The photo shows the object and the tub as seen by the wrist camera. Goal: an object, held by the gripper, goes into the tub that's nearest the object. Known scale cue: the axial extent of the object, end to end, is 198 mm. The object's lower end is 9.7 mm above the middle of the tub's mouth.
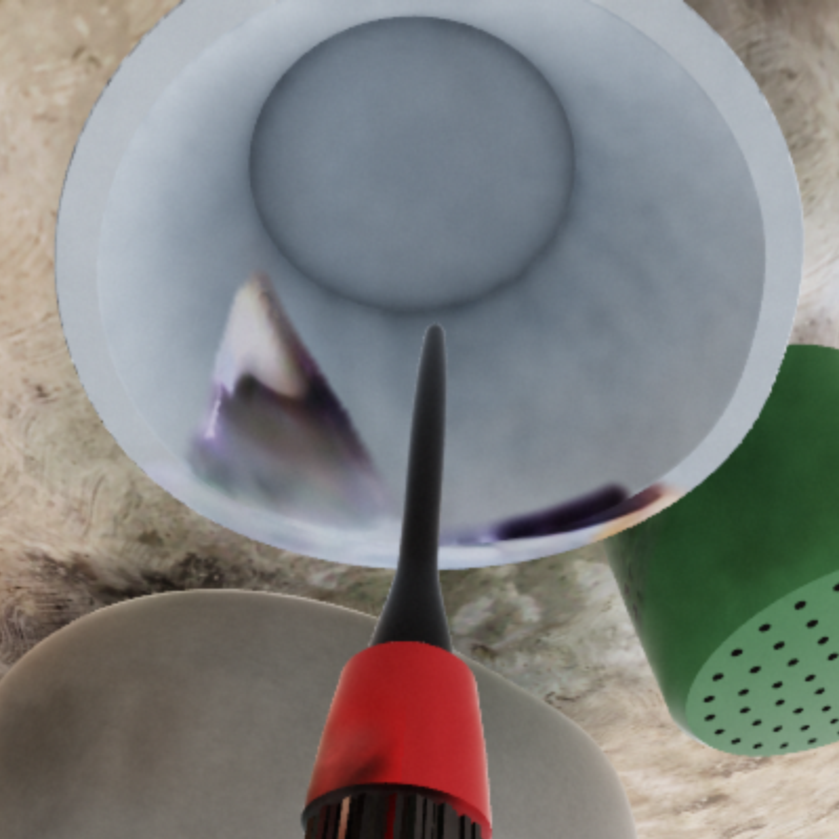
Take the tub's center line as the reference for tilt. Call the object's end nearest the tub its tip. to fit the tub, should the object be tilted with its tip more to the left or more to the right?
left

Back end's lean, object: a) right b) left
b

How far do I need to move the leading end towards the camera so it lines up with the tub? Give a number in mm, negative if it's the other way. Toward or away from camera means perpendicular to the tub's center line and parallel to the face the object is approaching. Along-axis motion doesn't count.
-0.7

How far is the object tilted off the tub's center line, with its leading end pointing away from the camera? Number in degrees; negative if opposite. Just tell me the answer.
+6.5

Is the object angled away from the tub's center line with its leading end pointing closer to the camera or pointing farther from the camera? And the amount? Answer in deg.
6.5° farther
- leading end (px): (435, 328)
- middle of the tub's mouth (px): (438, 313)
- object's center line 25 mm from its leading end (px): (432, 366)
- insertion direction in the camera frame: [-0.02, -0.76, 0.64]
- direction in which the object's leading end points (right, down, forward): [0.08, -0.70, 0.71]
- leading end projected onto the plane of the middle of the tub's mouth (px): (432, 312)
